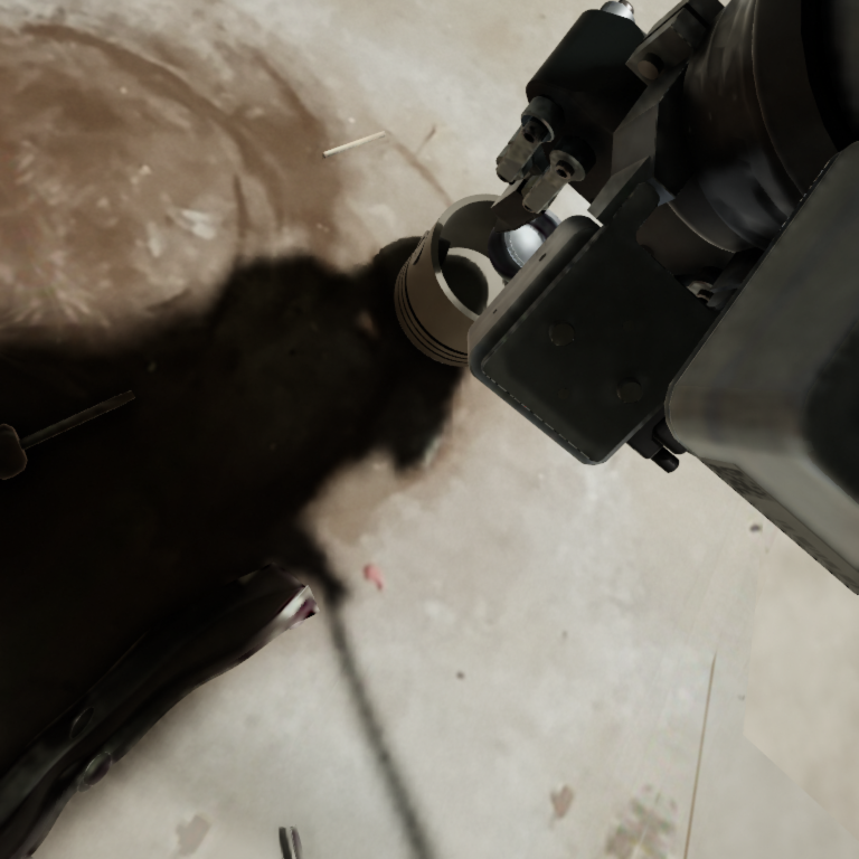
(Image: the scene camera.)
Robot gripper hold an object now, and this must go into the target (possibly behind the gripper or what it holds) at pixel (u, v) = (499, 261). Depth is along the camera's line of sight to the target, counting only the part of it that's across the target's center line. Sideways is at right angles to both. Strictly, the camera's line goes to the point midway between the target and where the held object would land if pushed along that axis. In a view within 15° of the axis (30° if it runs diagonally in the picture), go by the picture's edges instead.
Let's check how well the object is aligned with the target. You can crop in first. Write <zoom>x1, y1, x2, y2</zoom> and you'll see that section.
<zoom>410, 120, 660, 370</zoom>
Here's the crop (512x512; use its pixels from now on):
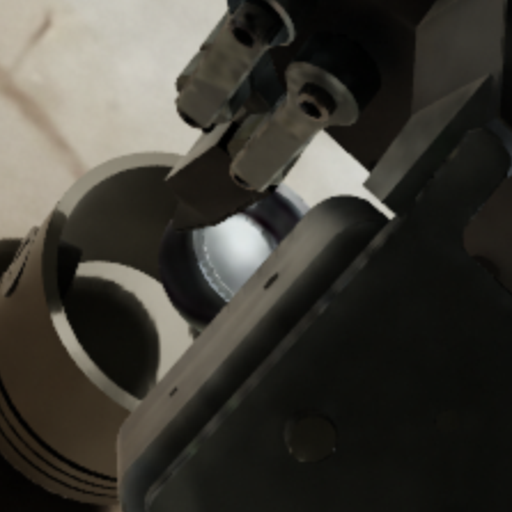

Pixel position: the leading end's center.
(222, 272)

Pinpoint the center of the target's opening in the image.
(183, 289)

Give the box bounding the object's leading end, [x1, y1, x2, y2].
[156, 203, 286, 343]

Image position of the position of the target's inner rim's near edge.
(99, 370)

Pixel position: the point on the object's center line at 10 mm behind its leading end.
(246, 254)

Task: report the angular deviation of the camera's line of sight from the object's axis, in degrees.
36

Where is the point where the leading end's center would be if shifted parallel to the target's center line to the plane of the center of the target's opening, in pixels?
(210, 283)

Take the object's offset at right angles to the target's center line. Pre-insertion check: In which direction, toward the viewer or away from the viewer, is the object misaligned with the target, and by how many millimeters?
Away from the viewer, 6.0 mm

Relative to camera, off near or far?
Far

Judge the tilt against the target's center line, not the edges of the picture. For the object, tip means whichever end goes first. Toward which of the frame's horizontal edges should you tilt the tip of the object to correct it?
Toward the bottom edge

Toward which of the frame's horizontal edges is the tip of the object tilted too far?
Toward the top edge
